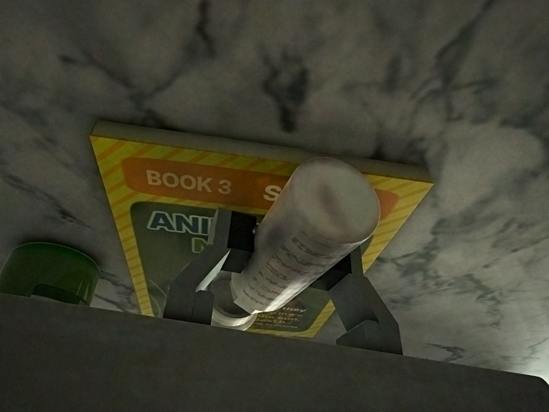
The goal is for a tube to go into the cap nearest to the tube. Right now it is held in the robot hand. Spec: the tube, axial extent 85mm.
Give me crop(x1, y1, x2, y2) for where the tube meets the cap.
crop(130, 160, 360, 390)
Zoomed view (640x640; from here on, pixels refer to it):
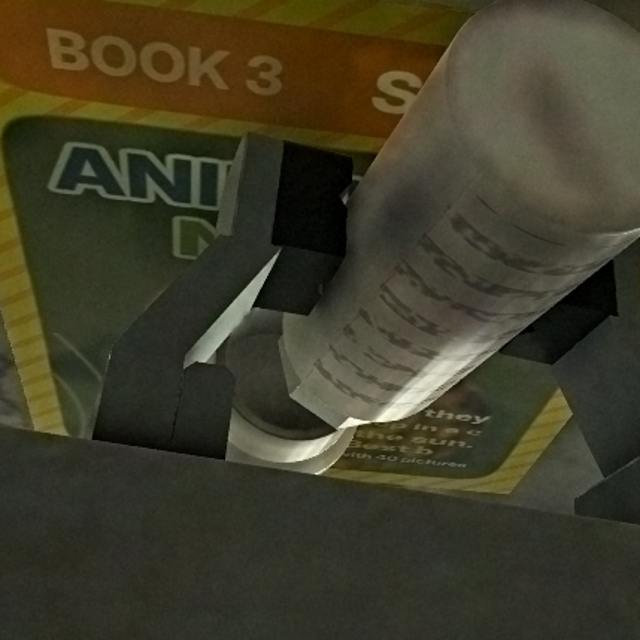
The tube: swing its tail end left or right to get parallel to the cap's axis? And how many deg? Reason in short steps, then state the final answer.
Leading end at [347, 358]
50 mm back along its center line: [456, 238]
If it were straight, that would be at [461, 199]
The difference has a component of 5.5 px left
At about 7.25 px/mm, that's 5.5 / 7.25 = 0.8 mm
Its tail end leans asin(0.8 / 50) = 1° that way, so its leading end points right
Answer: right, 1 deg
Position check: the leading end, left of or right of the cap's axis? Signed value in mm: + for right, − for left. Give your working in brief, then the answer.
Leading end at [347, 358], cap at [294, 362]
Gap along the axis ≈ 16.8 mm
Pushed straight in, it lands at [318, 397]
Its miss has a component of 26.3 px right
Scale that way ≈ 5.45 px/mm
Offset = 26.3 / 5.45 = 4.8 mm
Answer: 4.8
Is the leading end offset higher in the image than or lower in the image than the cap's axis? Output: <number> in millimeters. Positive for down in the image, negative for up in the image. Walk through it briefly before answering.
Leading end at [347, 358], cap at [294, 362]
Gap along the axis ≈ 16.8 mm
Pushed straight in, it lands at [318, 397]
Its miss has a component of 31.3 px down in the image
Scale that way ≈ 5.22 px/mm
Offset = 31.3 / 5.22 = 6.0 mm
Answer: 6.0
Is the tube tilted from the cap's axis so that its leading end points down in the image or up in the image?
up
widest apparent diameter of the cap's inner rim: 141 px
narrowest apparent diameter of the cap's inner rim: 126 px
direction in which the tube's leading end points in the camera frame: [-0.32, 0.48, 0.81]
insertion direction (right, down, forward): [-0.34, 0.58, 0.74]
